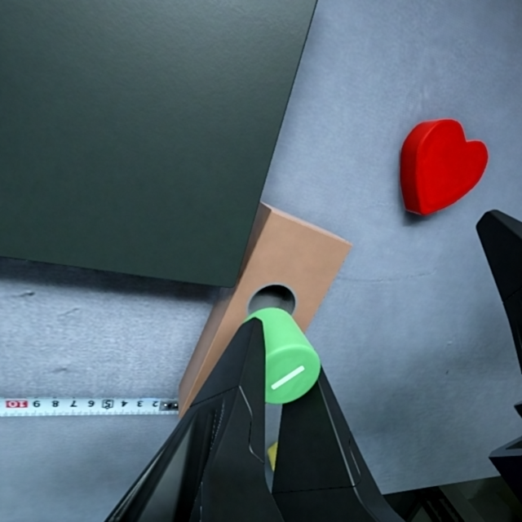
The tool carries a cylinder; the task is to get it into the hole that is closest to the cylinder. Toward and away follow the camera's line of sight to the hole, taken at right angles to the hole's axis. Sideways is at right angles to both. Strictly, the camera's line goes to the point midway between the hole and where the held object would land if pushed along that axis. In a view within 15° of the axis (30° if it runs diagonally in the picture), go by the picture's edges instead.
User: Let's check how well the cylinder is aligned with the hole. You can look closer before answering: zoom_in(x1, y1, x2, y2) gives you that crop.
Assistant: zoom_in(160, 240, 340, 420)
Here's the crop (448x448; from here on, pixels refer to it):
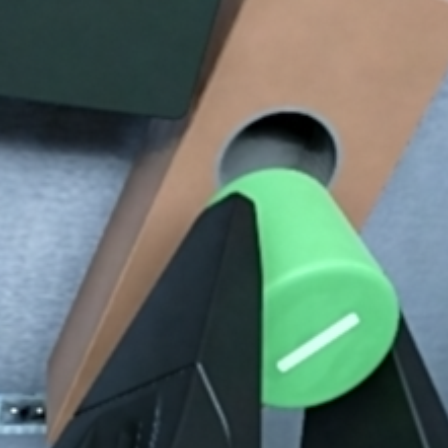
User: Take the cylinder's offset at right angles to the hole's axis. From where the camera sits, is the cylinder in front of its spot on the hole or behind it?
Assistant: in front
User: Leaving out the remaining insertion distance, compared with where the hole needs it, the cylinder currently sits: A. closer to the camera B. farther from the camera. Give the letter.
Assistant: A
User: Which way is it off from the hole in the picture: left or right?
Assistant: Left
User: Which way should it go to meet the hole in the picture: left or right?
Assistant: Right
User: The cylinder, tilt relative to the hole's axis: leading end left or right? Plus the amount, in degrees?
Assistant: Left, 1°
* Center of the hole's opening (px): (279, 166)
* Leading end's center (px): (263, 231)
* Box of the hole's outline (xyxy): [219, 111, 336, 218]
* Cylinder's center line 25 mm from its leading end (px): (310, 326)
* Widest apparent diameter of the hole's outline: 123 px
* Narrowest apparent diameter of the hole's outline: 101 px
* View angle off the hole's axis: 36°
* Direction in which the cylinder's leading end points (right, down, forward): [-0.28, -0.36, 0.89]
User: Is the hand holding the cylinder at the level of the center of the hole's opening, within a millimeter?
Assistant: No
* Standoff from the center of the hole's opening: 30.3 mm
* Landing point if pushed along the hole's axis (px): (227, 151)
